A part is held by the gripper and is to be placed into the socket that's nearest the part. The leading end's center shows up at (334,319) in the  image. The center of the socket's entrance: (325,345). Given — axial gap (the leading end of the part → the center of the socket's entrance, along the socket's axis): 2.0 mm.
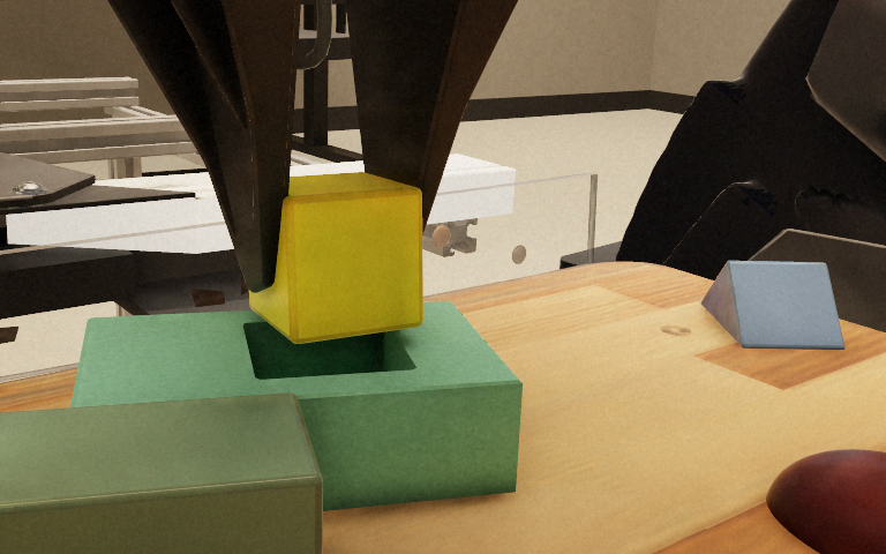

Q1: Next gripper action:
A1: Swing the part's upper end 2° right and 4° towards the camera, pivoting on its leading end. Turn it 12° clockwise, as seen from its upper end. Move the part 1.8 mm left and 10.1 mm towards the camera. Then push it straight in.

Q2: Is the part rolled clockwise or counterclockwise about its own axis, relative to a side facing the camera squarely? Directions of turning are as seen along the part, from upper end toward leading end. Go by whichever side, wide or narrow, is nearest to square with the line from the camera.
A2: counterclockwise
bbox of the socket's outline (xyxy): [242, 315, 418, 379]
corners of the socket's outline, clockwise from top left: (242,322), (383,315), (418,369), (255,379)
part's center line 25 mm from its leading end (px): (330,202)
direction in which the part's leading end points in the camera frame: [0.01, 0.97, 0.23]
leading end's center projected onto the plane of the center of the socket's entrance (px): (334,328)
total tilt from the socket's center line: 4°
